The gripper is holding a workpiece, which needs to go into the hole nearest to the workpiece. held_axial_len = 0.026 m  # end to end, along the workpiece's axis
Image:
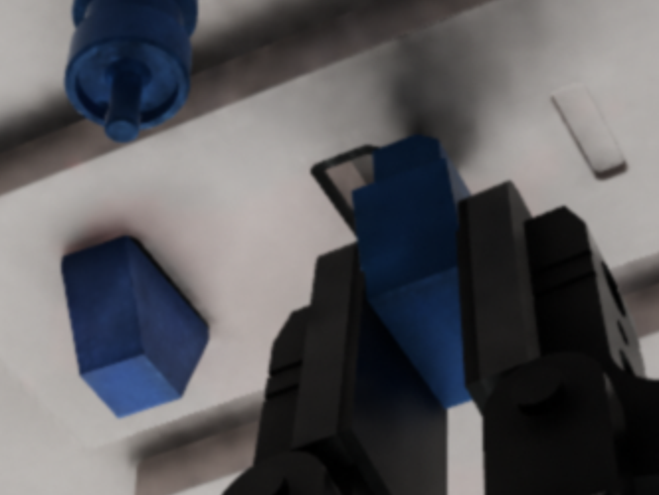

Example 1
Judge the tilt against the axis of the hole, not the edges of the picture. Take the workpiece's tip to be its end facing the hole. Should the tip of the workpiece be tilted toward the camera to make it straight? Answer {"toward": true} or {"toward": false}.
{"toward": true}
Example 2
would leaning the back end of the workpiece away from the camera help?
yes
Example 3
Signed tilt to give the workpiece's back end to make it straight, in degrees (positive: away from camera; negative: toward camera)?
+2°
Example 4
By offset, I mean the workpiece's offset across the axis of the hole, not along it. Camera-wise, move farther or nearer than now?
Farther
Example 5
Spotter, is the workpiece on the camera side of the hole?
Yes
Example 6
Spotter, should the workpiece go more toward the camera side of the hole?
No
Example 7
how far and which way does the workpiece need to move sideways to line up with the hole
5.4 mm left
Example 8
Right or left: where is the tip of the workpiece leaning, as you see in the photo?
left
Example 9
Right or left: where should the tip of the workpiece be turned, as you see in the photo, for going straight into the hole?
right
